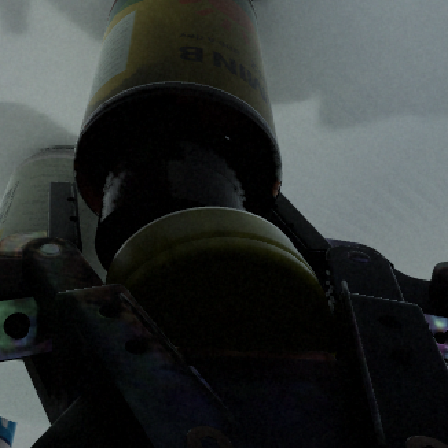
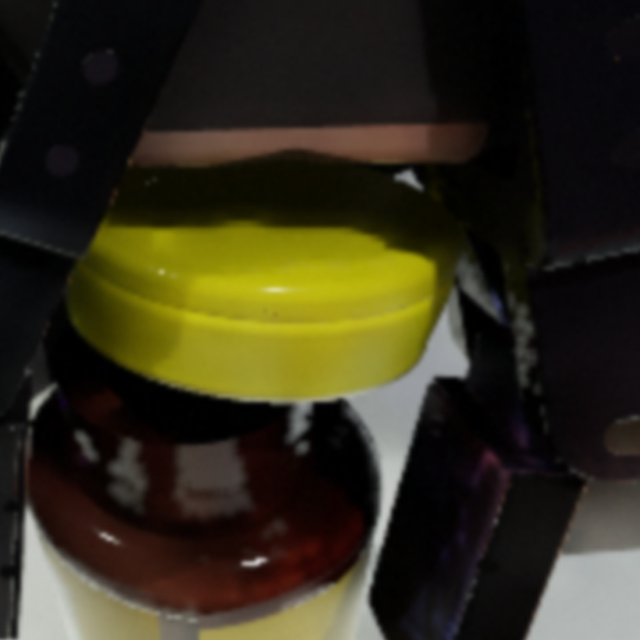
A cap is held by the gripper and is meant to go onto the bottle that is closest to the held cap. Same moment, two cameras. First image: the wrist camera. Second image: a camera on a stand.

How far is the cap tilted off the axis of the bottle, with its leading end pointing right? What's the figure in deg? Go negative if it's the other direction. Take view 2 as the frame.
-10
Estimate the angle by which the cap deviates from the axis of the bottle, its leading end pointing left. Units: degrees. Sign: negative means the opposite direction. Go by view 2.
10
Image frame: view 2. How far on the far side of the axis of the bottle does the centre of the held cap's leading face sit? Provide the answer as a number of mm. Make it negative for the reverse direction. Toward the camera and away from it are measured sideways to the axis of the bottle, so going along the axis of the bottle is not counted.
-0.3
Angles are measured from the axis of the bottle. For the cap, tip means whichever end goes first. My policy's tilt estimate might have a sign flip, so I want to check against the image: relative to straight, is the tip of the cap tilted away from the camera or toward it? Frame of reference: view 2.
The tip is tilted toward the camera.
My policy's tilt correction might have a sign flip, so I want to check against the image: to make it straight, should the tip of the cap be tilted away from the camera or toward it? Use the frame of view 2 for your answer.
The tip should be tilted away from the camera.
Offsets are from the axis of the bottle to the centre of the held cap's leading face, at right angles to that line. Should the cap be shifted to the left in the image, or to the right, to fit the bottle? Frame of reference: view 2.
It should be shifted to the left.
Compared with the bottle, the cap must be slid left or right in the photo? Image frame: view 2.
Left
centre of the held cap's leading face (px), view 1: [202, 290]
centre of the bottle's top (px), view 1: [169, 252]
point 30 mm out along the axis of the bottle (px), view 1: [163, 382]
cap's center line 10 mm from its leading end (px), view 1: [214, 325]
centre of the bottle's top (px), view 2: [174, 351]
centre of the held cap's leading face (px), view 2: [231, 309]
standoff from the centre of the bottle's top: 8.1 mm
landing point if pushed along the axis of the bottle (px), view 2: [232, 352]
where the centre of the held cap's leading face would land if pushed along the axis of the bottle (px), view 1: [202, 259]
